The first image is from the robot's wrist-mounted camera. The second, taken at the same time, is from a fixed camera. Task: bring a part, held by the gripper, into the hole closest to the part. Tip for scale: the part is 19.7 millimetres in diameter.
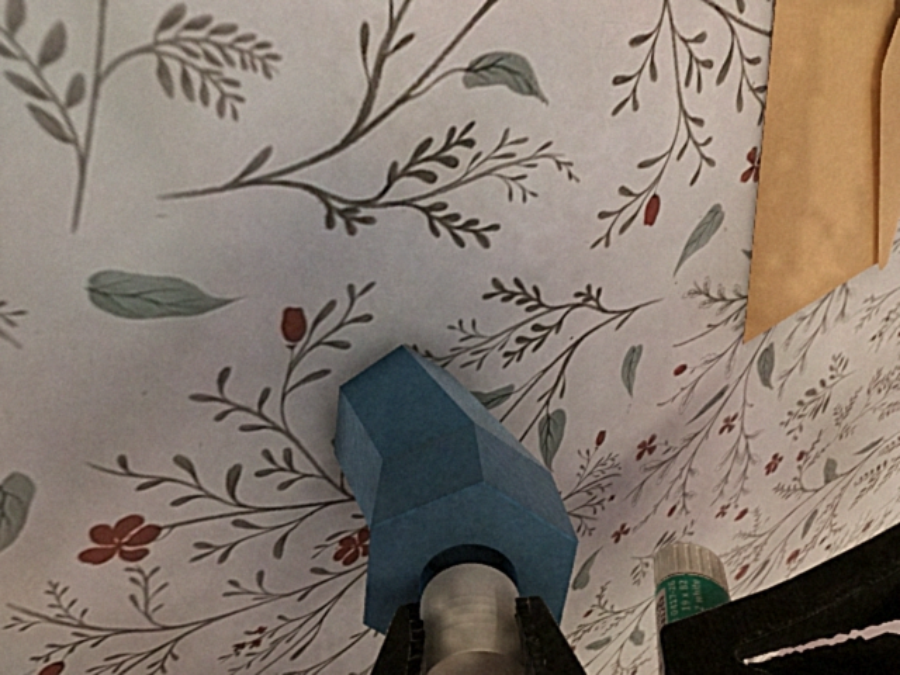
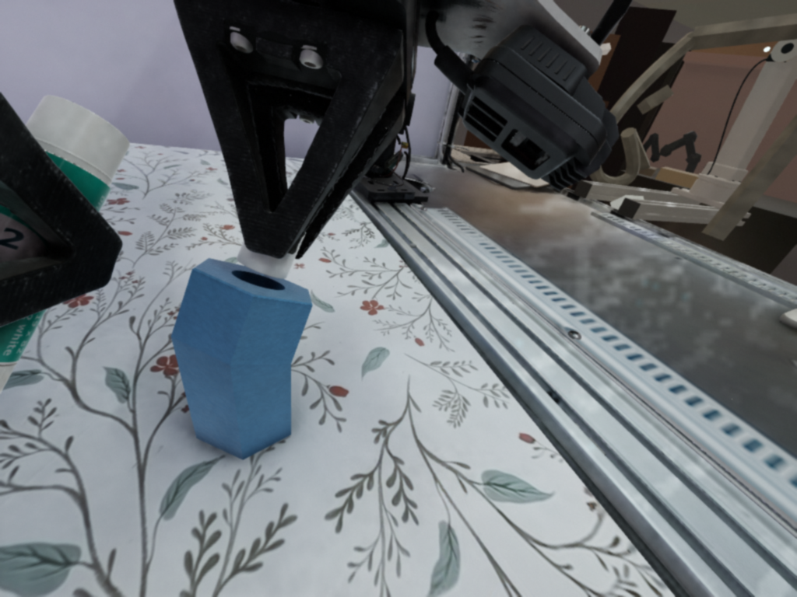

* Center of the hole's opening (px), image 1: (468, 585)
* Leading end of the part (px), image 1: (470, 606)
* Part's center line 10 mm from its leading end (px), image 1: (473, 647)
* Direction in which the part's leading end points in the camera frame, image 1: [-0.02, -0.23, 0.97]
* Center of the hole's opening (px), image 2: (259, 280)
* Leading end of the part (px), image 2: (262, 268)
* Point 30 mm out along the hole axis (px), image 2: (283, 208)
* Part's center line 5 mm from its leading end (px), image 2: (267, 256)
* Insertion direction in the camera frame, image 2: [-0.37, 0.92, 0.13]
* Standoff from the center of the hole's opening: 4.9 mm
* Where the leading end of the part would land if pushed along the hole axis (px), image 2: (258, 279)
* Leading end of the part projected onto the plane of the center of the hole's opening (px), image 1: (468, 587)
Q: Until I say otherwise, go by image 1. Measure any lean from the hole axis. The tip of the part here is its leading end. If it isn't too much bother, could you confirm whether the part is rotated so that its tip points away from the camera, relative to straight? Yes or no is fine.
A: Yes
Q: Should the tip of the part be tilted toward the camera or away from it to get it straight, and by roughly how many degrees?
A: Toward the camera, 4°
